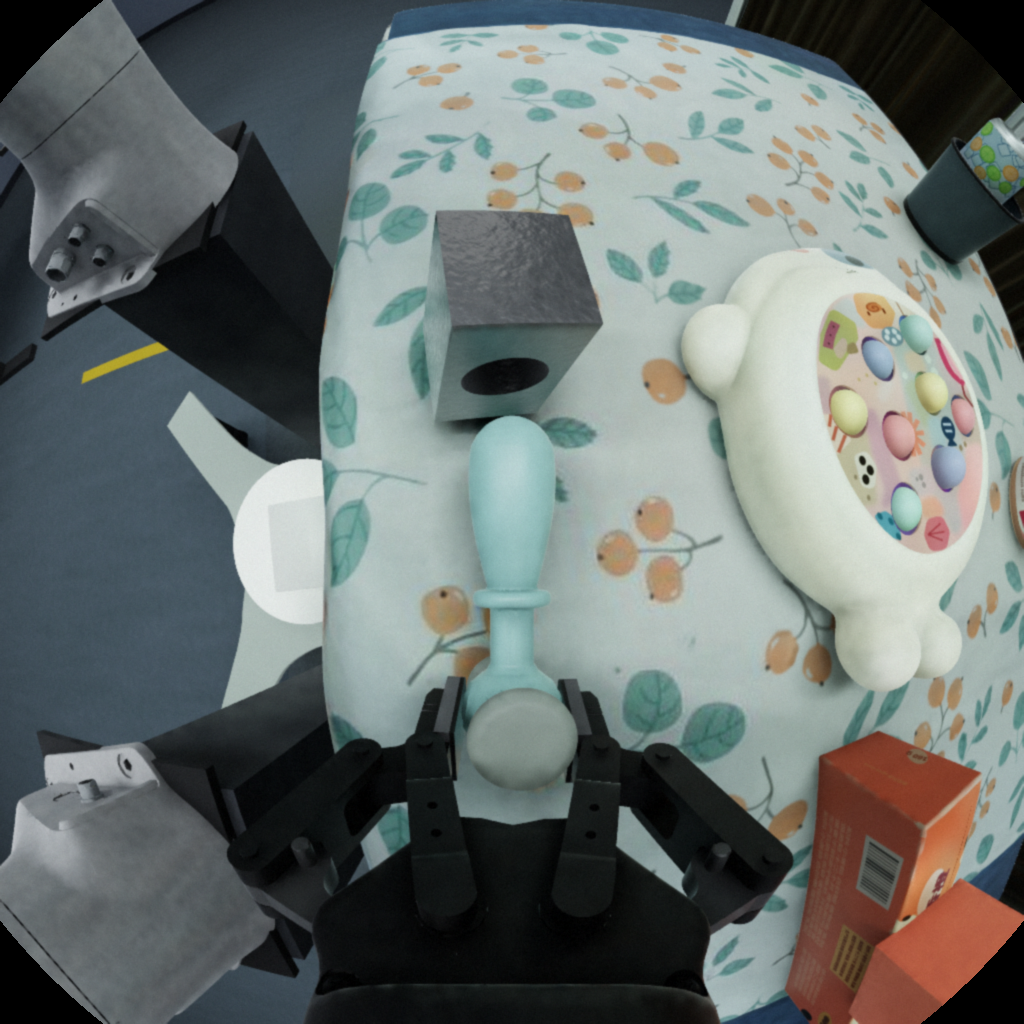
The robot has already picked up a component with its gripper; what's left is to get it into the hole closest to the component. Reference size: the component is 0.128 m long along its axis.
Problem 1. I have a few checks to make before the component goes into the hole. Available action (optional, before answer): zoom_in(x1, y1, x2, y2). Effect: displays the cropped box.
zoom_in(210, 250, 750, 790)
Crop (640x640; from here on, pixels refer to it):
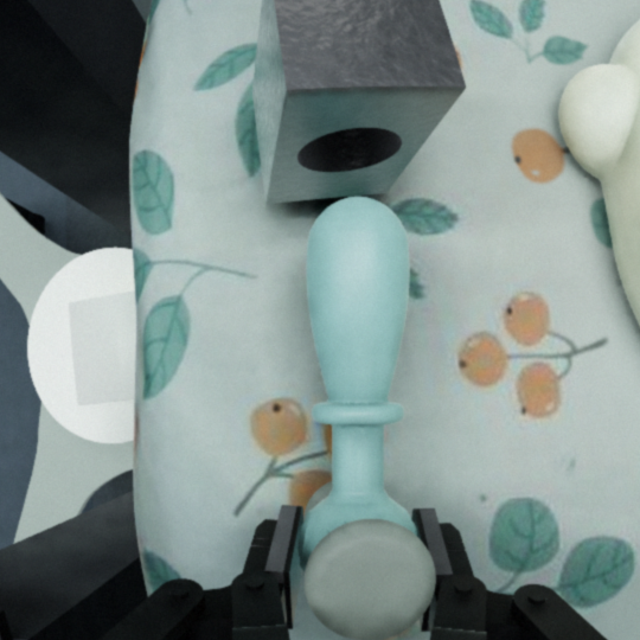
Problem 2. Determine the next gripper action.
Swing the component's back end 10° right, pivoting on its leading end. Shift the component 8.7 mm towards the camera. Then guide it straight in.
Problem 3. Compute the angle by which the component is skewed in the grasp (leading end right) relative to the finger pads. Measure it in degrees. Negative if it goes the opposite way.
-1
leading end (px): [358, 198]
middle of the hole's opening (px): [349, 151]
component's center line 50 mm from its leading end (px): [357, 356]
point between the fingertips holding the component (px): [357, 540]
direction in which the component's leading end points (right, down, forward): [0.01, -0.99, 0.13]
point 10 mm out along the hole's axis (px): [355, 180]
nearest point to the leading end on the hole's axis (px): [357, 189]
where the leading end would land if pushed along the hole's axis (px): [351, 162]
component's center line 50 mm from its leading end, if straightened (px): [385, 353]
